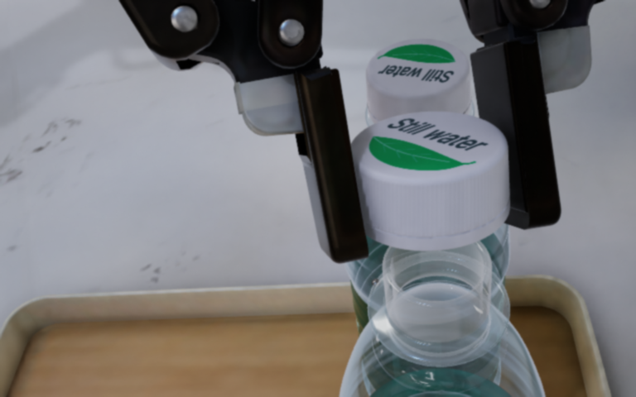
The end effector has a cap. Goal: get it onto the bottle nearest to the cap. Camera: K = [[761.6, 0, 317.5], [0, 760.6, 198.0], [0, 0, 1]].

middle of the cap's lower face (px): [429, 207]
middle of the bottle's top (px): [436, 263]
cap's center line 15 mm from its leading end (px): [426, 143]
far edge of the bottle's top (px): [435, 223]
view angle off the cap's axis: 58.7 degrees
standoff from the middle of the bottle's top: 22 mm
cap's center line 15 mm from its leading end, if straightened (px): [427, 154]
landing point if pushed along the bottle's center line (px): [431, 275]
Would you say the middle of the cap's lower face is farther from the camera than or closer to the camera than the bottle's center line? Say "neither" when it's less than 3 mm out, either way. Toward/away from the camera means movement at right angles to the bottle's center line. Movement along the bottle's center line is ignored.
closer
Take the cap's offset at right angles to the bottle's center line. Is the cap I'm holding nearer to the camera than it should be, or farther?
It's nearer than it should be.
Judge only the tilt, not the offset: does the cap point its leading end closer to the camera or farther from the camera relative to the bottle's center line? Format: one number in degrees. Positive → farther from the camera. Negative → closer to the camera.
-14.1
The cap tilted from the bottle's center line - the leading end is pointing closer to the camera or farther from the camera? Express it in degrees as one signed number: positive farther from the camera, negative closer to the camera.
-14.1
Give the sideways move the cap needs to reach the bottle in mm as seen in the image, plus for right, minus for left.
+1 mm
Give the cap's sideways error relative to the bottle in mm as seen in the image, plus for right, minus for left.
-1 mm
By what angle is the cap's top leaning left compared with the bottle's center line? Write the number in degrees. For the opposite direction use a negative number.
+0.6
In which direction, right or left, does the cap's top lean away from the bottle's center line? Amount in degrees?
left, 0.6 degrees
